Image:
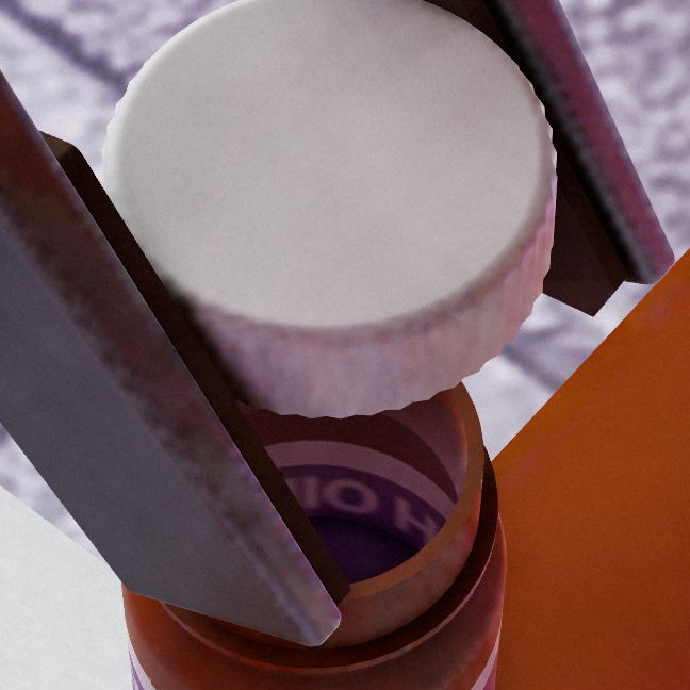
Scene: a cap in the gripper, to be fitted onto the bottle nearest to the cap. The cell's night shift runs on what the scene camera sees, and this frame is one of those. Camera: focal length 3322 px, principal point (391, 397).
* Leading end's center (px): (330, 231)
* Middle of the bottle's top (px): (312, 450)
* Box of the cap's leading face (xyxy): [108, 57, 552, 418]
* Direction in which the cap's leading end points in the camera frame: [0.00, 0.54, 0.84]
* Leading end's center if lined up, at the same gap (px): (311, 265)
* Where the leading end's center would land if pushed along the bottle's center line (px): (330, 418)
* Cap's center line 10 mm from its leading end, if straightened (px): (331, 162)
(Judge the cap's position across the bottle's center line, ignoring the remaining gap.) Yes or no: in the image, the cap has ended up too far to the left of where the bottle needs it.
No
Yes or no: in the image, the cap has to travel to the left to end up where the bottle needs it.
Yes
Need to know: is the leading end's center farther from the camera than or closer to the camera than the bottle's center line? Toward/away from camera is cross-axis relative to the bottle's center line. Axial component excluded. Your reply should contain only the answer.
Farther
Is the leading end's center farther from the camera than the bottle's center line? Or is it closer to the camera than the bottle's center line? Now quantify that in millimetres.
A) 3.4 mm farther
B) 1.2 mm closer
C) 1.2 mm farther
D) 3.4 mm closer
A
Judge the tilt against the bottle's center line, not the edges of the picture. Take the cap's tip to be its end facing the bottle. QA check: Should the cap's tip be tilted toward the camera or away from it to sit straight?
The tip should be tilted 2° away from the camera.
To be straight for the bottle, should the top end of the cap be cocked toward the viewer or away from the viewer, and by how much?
Toward the viewer, 2°
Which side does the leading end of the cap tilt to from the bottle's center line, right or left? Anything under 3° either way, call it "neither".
neither
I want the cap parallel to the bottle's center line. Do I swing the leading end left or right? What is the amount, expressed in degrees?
Left, 1°
